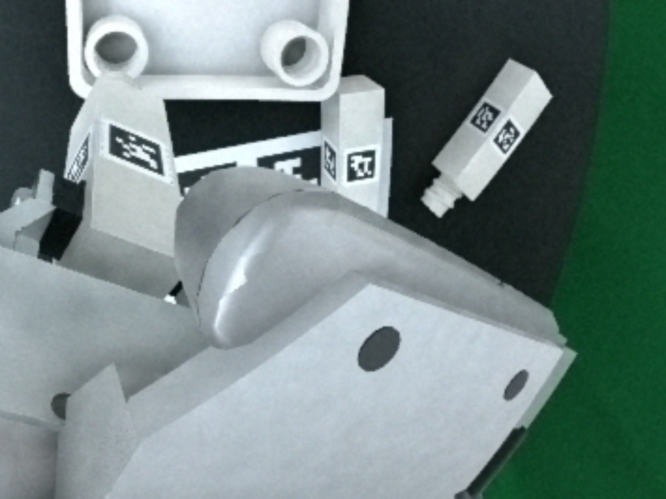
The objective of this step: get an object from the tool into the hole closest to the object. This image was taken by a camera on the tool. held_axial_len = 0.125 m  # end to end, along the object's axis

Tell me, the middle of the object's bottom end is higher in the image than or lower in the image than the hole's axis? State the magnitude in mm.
lower, 11.5 mm
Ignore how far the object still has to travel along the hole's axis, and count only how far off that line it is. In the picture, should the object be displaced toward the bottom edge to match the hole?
No
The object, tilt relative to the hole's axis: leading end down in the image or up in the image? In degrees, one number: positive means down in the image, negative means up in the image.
-7
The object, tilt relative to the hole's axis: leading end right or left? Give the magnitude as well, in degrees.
right, 1 deg
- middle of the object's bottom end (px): [116, 89]
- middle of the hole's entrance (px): [116, 54]
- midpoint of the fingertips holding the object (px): [118, 217]
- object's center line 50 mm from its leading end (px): [116, 142]
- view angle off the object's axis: 25 deg
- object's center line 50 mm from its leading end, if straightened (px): [119, 127]
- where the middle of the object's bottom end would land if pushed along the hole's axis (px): [115, 76]
